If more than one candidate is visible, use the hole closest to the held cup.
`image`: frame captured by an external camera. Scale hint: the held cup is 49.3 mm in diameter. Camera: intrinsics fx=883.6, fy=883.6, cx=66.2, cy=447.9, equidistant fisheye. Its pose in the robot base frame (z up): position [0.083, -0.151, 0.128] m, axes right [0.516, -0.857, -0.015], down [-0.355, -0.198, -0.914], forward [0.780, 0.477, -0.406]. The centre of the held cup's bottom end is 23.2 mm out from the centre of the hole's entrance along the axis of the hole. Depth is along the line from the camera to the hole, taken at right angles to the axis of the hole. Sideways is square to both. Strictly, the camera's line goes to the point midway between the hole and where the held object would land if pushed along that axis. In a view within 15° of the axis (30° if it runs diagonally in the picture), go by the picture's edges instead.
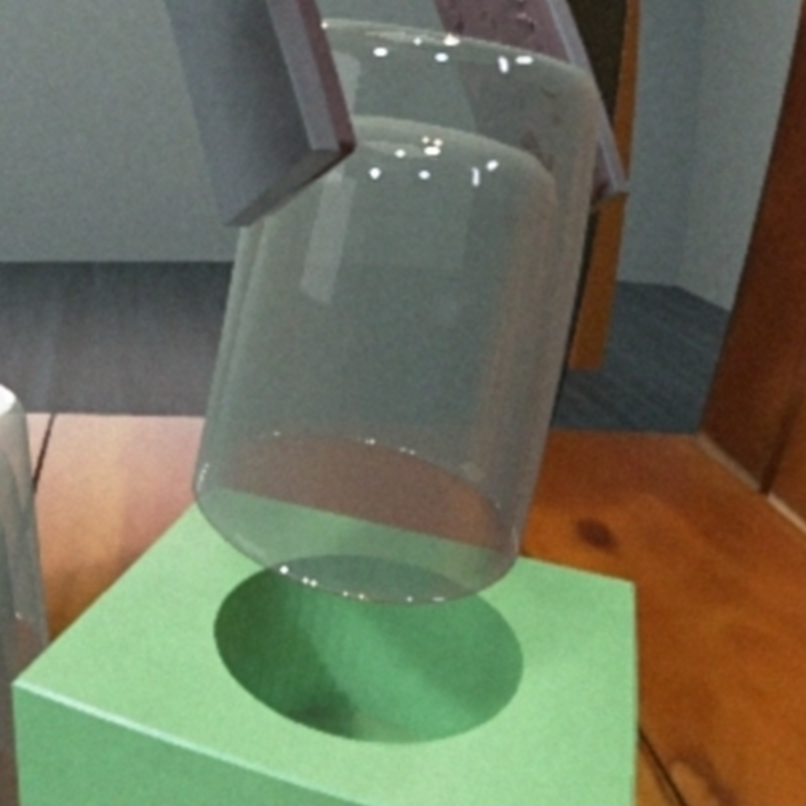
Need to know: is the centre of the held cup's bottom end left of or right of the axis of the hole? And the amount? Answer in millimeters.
Left, 5.5 mm

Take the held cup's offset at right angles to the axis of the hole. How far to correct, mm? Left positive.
-5.5 mm

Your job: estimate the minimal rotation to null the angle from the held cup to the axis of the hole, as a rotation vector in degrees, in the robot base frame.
[-5, 0, 0]

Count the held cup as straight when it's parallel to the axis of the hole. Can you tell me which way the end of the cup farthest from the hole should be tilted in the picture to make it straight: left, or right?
Left

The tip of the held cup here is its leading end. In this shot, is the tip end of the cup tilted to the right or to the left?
It's tilted to the left.

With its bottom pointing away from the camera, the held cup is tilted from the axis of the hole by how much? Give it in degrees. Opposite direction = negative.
1

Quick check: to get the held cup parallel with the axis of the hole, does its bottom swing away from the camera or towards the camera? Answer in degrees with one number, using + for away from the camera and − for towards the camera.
-1

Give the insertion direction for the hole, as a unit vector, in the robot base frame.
[0.00, 0.00, -1.00]

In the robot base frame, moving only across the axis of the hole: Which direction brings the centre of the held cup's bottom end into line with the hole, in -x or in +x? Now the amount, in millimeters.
+x, 2.7 mm

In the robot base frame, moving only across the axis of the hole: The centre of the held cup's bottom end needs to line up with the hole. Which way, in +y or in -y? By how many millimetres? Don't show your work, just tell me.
-y, 5.1 mm
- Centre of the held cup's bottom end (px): (357, 507)
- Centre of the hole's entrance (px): (371, 636)
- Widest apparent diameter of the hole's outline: 313 px
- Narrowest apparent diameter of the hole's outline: 184 px
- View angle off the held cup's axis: 62°
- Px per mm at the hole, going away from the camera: 3.5
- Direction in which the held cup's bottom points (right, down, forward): [-0.06, 0.89, 0.45]
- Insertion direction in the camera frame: [0.02, 0.91, 0.41]
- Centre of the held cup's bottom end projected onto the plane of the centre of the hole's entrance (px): (336, 636)
